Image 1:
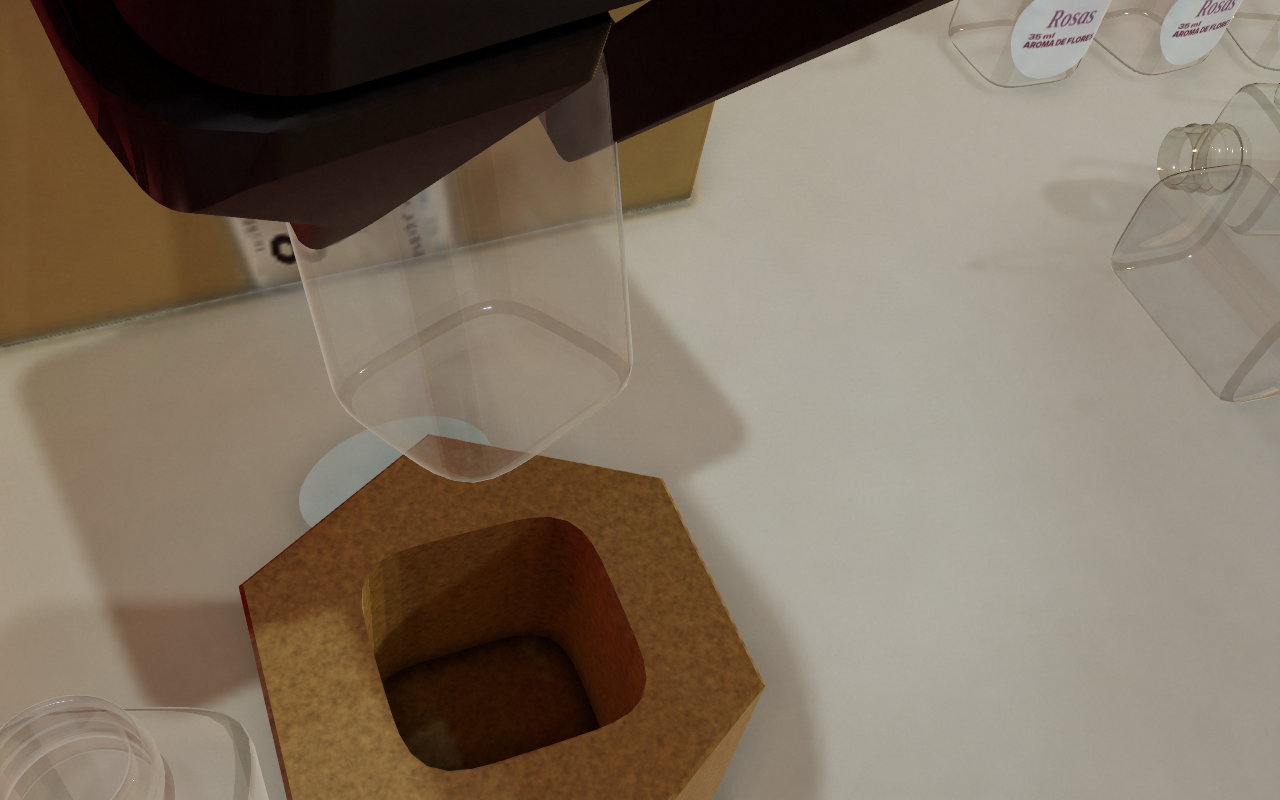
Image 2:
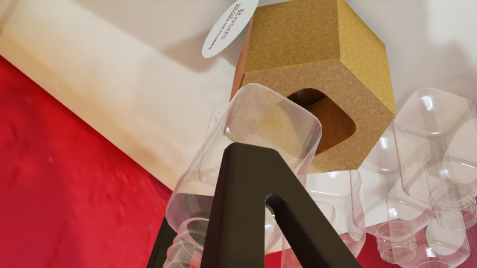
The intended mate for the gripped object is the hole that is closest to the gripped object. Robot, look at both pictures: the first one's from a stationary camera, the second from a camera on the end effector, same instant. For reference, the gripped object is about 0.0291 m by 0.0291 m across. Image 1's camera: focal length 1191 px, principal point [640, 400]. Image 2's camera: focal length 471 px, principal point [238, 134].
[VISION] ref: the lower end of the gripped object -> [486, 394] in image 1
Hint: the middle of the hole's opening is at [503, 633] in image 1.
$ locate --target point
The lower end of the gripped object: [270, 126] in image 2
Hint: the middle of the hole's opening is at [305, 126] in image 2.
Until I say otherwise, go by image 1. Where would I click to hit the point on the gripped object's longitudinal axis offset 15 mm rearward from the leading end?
[467, 288]
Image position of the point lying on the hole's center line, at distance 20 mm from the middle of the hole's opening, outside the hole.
[511, 541]
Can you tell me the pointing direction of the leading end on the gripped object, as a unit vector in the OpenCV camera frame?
[0.06, 0.78, 0.63]
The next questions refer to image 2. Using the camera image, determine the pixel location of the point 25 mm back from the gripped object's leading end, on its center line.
[243, 179]
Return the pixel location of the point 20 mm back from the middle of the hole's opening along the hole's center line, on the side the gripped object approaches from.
[304, 167]
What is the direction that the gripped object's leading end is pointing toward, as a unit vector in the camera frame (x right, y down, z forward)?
[0.36, -0.60, 0.72]
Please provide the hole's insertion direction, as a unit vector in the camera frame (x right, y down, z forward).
[0.11, -0.71, 0.69]
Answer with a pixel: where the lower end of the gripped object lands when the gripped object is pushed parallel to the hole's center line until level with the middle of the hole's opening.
[274, 87]
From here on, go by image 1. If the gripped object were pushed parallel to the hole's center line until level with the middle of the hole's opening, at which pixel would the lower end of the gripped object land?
[481, 488]
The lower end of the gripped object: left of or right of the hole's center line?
Left
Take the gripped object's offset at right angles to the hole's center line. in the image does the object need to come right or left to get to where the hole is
right
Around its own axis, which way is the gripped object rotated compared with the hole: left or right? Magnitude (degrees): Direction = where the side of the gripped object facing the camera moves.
23.3° right
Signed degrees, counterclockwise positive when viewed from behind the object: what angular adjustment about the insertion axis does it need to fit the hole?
-23.3
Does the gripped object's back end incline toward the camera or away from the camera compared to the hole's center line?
Away
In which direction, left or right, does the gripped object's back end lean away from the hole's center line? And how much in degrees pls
10.6° left
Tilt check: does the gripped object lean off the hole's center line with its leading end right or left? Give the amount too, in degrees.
10.6° right
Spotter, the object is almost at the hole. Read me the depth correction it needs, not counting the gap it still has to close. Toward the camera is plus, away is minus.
+21.0 mm
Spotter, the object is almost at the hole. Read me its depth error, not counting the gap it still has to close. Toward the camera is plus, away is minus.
-21.0 mm
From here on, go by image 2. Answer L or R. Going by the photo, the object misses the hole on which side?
L
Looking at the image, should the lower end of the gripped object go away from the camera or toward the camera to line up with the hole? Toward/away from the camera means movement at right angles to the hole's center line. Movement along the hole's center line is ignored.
Away
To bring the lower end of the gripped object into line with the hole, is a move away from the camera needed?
Yes
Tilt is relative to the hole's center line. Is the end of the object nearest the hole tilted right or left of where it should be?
right
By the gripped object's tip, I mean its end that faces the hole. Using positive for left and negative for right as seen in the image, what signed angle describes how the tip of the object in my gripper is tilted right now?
-14.1°
